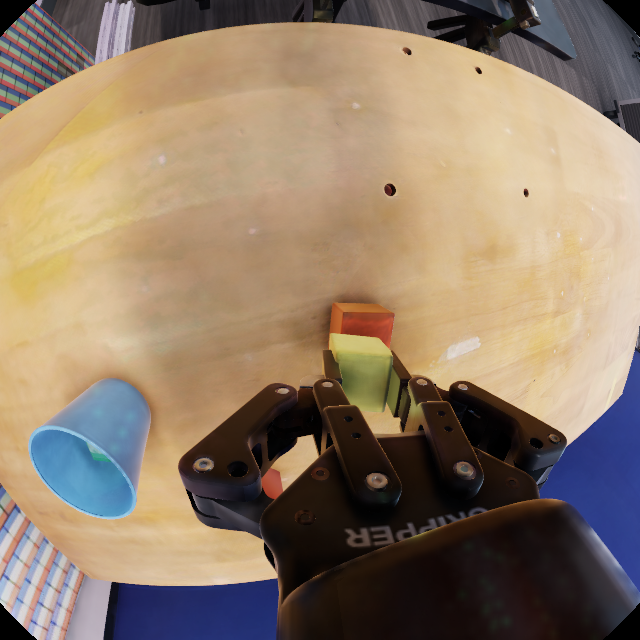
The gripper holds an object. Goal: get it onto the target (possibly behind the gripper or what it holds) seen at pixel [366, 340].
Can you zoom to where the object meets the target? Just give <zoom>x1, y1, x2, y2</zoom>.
<zoom>250, 270, 410, 430</zoom>
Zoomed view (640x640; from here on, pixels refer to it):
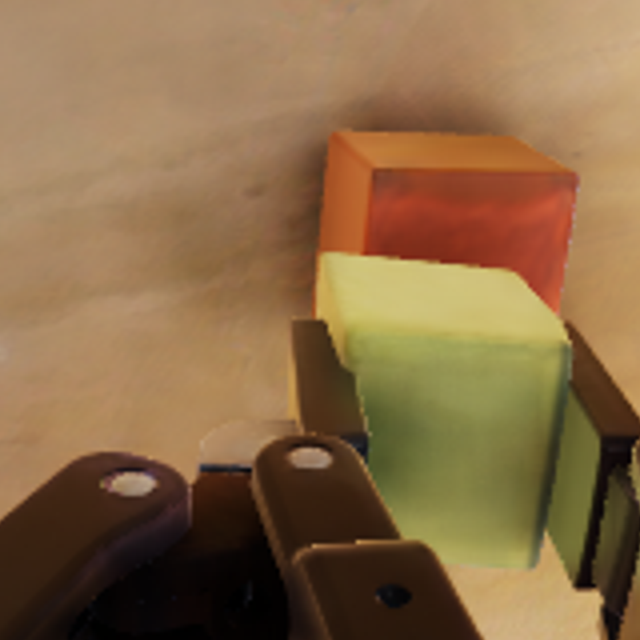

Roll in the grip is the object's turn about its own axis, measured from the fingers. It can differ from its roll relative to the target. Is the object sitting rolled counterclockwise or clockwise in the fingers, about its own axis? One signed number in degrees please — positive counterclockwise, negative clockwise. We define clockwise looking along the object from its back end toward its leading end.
0

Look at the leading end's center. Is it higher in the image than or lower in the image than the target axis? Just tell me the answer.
lower

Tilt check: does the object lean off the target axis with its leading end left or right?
right

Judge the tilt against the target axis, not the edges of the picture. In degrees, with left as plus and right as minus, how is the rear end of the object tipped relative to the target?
+15°

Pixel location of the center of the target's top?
(467, 280)

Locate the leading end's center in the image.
(410, 362)

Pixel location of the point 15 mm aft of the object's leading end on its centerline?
(416, 407)

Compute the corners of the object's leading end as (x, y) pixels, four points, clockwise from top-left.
(319, 250), (519, 261), (493, 465), (306, 456)

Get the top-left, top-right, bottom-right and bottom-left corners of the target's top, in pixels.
(370, 168), (583, 172), (552, 379), (348, 387)

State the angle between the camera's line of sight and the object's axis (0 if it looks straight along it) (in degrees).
25

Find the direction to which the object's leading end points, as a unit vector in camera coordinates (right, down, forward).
[0.04, -0.29, 0.96]

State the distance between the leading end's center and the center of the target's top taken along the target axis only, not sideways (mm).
16

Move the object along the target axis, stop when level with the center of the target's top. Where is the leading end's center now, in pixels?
(378, 322)
